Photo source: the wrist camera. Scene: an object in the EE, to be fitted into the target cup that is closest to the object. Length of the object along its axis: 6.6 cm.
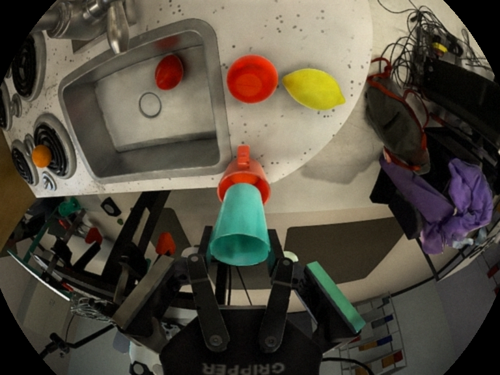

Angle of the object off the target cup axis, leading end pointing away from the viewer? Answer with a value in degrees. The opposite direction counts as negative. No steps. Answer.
0
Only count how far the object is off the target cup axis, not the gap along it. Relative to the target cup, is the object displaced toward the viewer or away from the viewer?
Toward the viewer
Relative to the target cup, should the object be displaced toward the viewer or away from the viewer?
Away from the viewer
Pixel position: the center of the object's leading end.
[243, 196]
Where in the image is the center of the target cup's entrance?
[243, 193]
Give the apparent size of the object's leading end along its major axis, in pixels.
36
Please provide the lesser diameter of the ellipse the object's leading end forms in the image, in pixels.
27
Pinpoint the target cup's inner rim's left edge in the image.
[219, 192]
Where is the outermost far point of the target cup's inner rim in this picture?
[242, 211]
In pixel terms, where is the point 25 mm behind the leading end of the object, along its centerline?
[242, 214]
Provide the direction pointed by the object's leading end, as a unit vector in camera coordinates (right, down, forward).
[0.01, -0.63, 0.78]
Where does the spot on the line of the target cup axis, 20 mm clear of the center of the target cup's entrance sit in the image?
[243, 206]
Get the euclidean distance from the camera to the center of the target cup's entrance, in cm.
20.1 cm
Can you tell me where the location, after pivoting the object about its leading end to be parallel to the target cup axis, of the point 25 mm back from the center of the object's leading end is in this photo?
[242, 214]
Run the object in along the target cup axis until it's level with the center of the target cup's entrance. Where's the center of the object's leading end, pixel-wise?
[243, 190]
